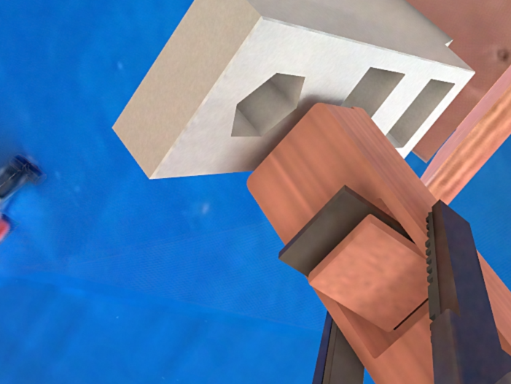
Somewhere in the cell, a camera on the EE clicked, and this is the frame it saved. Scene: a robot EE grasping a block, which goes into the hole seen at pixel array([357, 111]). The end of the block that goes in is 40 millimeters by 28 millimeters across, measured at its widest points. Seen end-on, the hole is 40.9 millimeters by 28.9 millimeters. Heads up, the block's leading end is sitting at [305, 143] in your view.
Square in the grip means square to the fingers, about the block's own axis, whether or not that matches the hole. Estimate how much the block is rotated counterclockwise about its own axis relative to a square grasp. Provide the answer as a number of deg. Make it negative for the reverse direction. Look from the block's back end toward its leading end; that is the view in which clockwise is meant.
-1

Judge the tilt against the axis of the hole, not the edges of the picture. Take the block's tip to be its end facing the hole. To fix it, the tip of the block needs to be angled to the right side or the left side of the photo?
It needs to be angled to the left side.

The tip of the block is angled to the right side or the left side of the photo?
It is angled to the right side.

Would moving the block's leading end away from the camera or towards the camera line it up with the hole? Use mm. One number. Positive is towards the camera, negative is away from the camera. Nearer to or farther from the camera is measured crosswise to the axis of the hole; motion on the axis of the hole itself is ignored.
-20

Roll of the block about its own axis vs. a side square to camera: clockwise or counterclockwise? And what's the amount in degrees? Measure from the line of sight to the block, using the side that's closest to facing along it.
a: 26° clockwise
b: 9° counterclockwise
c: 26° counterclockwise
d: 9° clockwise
c

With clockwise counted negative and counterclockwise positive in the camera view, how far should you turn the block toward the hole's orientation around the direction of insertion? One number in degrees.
+3°

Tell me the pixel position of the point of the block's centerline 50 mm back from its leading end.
[390, 260]

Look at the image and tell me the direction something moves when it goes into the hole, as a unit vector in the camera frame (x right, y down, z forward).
[-0.66, -0.65, 0.38]

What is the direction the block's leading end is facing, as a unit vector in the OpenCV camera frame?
[-0.59, -0.70, 0.40]

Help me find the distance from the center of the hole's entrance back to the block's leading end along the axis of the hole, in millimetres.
4 mm

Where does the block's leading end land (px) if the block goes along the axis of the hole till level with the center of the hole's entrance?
[298, 135]
